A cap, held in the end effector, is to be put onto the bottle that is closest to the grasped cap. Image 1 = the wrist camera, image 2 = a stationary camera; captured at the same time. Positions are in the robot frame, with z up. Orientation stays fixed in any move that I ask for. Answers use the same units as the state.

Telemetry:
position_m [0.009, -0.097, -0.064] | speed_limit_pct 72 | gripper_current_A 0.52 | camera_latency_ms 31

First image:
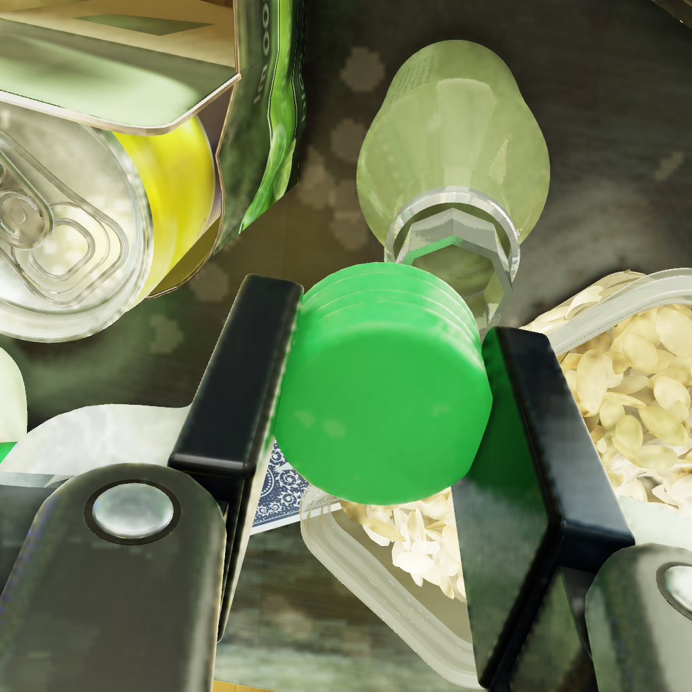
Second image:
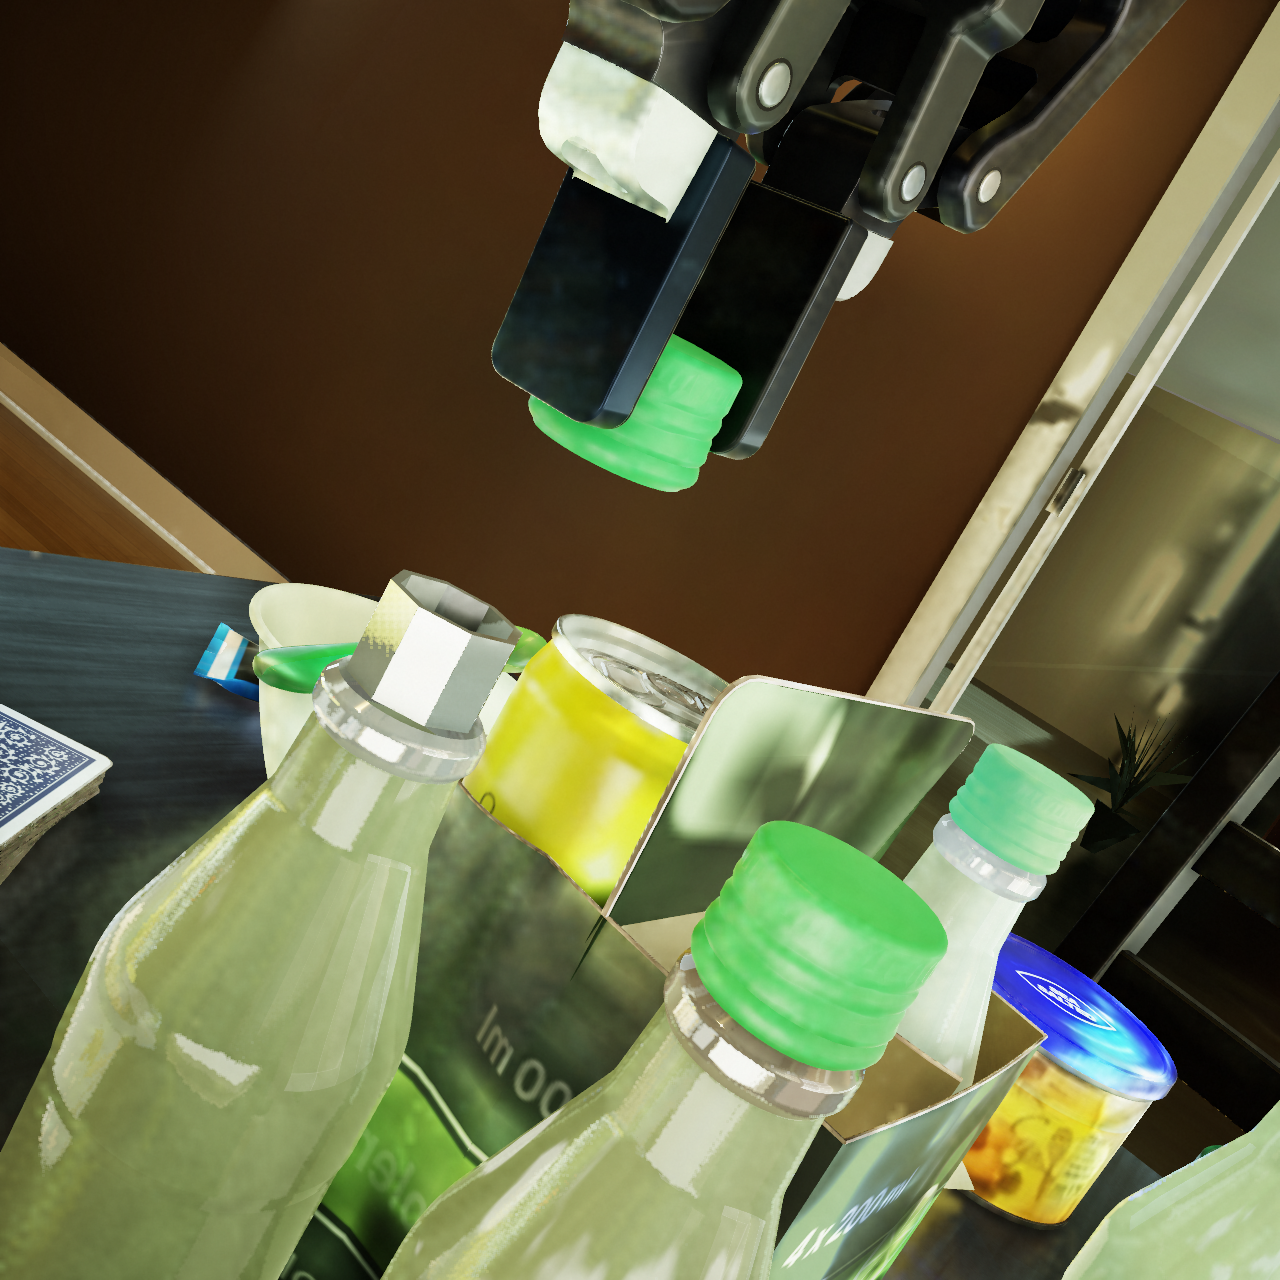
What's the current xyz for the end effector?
[0.009, -0.097, -0.064]

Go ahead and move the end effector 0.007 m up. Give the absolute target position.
[0.009, -0.097, -0.057]
